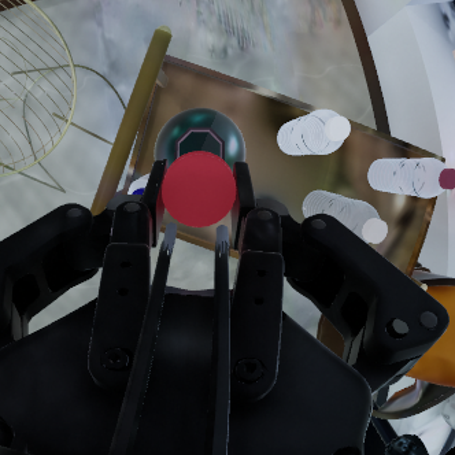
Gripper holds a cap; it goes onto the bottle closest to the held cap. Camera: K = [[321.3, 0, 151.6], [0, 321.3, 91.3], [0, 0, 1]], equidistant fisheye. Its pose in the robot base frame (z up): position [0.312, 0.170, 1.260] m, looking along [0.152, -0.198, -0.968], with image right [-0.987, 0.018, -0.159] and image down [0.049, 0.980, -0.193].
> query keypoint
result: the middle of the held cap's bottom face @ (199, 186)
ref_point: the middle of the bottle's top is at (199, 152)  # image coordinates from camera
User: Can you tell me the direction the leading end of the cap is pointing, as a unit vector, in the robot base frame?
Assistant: [0.01, 0.01, -1.00]

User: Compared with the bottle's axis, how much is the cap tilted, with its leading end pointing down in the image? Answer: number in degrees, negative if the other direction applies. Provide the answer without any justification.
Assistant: 0

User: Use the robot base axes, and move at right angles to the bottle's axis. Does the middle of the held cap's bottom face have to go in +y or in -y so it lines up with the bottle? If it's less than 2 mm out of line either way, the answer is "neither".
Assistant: -y

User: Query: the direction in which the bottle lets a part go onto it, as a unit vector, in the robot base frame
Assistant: [0.00, 0.00, -1.00]

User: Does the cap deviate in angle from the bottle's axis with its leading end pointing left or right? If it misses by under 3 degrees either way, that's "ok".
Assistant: ok

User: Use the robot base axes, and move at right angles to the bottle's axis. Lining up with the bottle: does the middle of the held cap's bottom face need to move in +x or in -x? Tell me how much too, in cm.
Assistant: -x, 0.07 cm

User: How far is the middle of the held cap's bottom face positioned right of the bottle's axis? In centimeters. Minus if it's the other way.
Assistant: -0.04

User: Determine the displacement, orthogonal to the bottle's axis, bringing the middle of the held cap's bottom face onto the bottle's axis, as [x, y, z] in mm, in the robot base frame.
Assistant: [-0.7, -16.0, 0.0]

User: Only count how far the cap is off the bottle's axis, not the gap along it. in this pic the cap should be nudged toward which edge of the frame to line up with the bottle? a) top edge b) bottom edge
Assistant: a

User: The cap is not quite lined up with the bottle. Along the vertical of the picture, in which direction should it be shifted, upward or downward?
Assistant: Upward
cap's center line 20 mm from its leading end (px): (198, 191)
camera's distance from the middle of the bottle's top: 15.6 cm
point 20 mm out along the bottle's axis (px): (199, 151)
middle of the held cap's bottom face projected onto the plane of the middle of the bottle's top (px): (199, 185)
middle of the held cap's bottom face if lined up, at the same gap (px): (199, 151)
